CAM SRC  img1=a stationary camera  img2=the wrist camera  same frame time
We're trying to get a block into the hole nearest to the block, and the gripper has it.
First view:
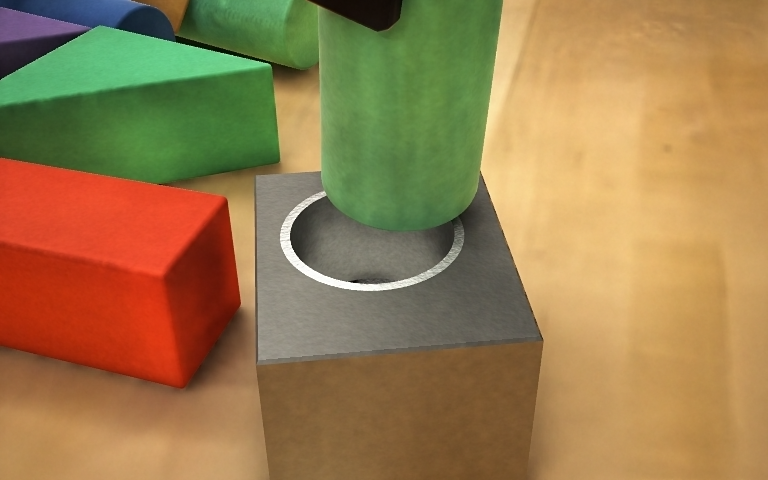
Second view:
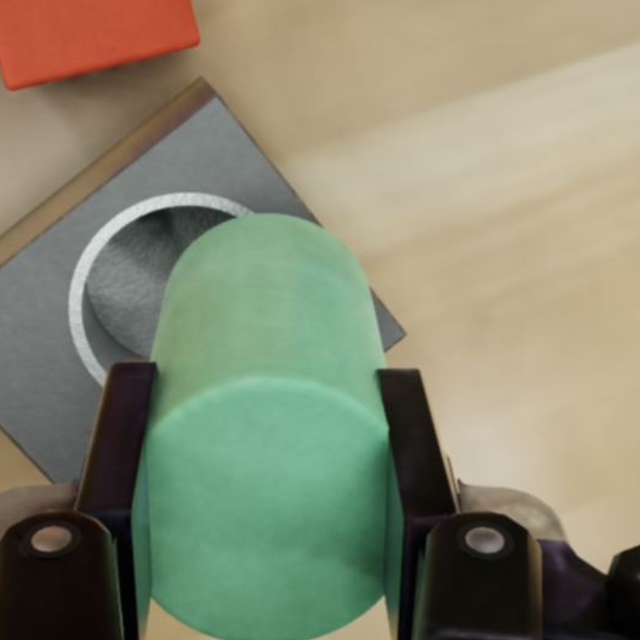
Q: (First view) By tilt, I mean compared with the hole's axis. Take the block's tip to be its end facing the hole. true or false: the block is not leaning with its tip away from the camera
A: false
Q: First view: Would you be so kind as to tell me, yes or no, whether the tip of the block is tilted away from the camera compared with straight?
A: Yes
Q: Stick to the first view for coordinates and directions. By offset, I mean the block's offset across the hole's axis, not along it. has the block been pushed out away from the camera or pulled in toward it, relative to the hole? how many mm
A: pushed out away from the camera, 12.4 mm
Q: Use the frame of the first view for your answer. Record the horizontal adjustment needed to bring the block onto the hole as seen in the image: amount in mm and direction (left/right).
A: 6.7 mm left
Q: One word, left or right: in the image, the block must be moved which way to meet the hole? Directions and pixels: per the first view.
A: left
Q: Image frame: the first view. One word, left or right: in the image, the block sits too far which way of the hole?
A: right
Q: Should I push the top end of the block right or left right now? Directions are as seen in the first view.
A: Left
